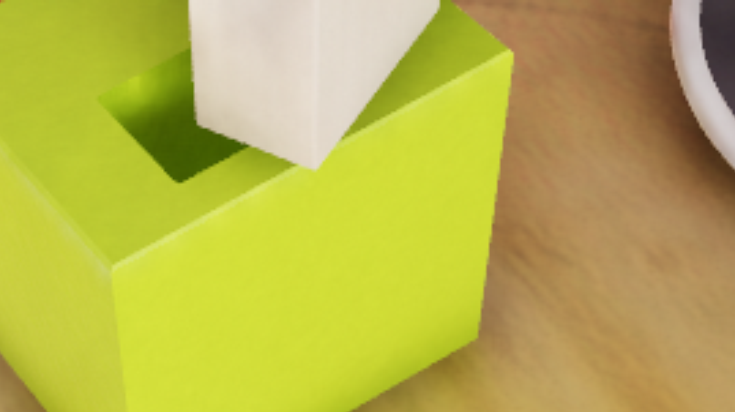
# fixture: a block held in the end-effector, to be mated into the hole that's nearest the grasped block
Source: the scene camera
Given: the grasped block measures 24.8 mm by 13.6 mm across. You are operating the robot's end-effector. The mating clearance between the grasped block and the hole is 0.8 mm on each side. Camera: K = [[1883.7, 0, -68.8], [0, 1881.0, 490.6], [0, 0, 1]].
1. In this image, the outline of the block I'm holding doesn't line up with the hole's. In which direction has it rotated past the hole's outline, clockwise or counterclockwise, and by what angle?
Counterclockwise, 24°.

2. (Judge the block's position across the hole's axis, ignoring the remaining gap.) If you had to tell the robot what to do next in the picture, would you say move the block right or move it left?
I'd say move it left.

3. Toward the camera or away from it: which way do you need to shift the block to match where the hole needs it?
Toward

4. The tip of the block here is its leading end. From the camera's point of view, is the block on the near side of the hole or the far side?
The far side.

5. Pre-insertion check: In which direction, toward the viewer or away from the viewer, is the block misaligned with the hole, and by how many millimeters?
Away from the viewer, 1.1 mm
